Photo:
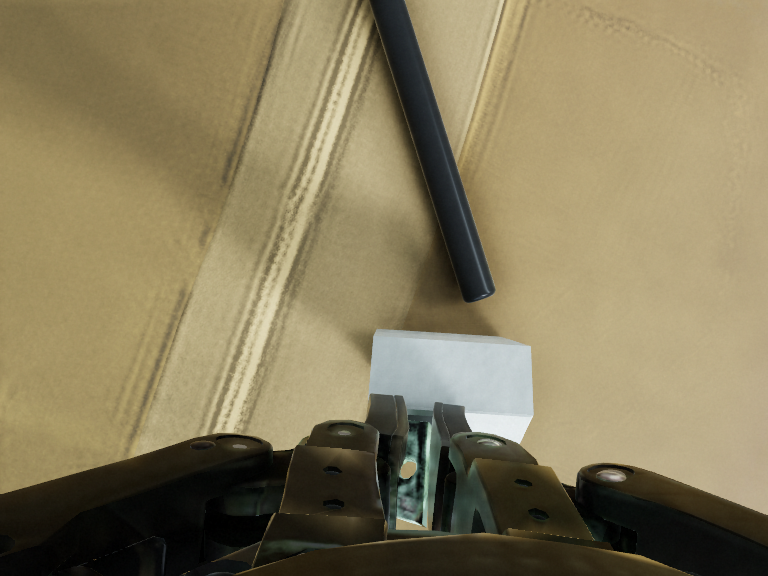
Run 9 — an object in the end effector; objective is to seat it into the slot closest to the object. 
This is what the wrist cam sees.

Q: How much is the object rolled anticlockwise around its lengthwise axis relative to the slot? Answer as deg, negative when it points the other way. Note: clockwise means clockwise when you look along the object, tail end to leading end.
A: 20
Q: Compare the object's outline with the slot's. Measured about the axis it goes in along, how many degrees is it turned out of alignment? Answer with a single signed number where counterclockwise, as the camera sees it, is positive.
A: +20 degrees
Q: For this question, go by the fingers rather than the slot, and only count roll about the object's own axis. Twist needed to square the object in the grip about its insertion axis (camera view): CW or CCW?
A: CW
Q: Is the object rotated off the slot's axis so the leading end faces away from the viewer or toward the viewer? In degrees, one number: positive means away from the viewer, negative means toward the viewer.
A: -1
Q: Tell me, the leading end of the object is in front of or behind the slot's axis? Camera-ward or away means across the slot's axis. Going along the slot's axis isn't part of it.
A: in front
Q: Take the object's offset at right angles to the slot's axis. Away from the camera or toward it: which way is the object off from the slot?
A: toward
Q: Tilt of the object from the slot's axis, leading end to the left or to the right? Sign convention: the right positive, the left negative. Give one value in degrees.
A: 0
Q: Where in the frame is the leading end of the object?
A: (411, 419)
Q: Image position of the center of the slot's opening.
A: (410, 419)
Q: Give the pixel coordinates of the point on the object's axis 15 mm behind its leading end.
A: (407, 480)
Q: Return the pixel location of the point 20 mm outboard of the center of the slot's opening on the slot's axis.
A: (406, 499)
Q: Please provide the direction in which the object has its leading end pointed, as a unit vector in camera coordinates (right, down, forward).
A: [0.07, -0.86, 0.50]
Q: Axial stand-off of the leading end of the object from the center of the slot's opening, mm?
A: 1 mm
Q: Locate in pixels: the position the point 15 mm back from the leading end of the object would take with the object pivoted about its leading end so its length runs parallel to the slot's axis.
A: (408, 479)
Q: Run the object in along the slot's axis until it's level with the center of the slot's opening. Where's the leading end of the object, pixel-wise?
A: (411, 415)
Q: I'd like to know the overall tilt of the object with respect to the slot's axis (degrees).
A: 1
